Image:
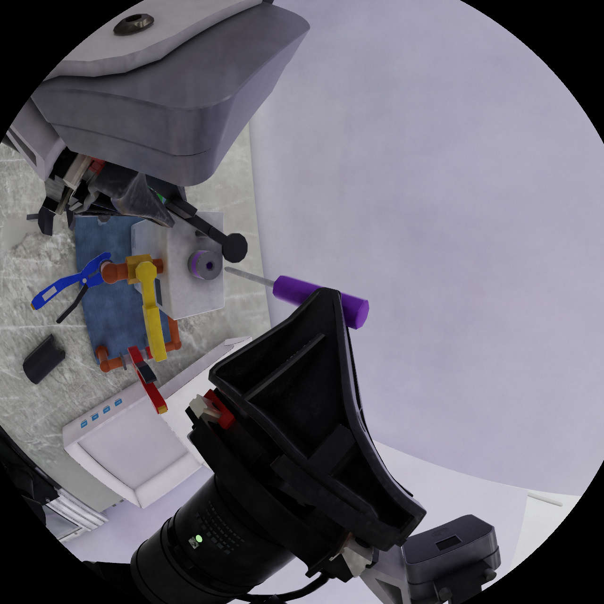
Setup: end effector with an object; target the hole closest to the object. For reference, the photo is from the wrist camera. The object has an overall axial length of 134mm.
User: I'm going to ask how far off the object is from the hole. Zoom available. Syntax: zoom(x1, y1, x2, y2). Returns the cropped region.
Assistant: zoom(180, 230, 280, 330)
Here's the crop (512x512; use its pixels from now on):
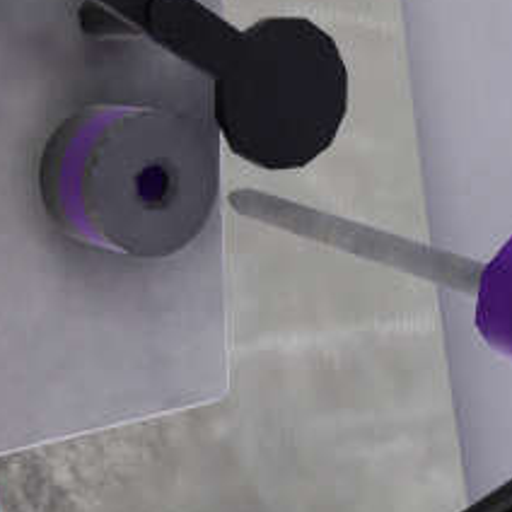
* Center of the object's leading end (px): (233, 197)
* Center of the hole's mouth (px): (156, 184)
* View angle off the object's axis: 36 deg
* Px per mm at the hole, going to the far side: 4.5
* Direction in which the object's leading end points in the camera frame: [-0.78, -0.28, 0.56]
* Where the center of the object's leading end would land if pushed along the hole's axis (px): (182, 188)
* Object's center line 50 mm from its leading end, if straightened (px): (417, 232)
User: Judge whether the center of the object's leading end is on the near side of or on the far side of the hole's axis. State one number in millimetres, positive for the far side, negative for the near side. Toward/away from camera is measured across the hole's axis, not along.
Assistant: 6
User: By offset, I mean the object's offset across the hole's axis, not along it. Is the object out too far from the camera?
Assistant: Yes
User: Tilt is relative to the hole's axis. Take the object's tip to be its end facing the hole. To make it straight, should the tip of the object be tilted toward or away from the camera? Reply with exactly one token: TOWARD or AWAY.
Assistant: AWAY
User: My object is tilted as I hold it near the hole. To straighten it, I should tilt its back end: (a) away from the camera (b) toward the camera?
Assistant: b
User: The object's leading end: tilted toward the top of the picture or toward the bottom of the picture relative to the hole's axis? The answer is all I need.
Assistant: Up
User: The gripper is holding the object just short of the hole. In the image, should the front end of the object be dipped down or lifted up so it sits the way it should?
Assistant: down
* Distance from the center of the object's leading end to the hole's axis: 6 mm
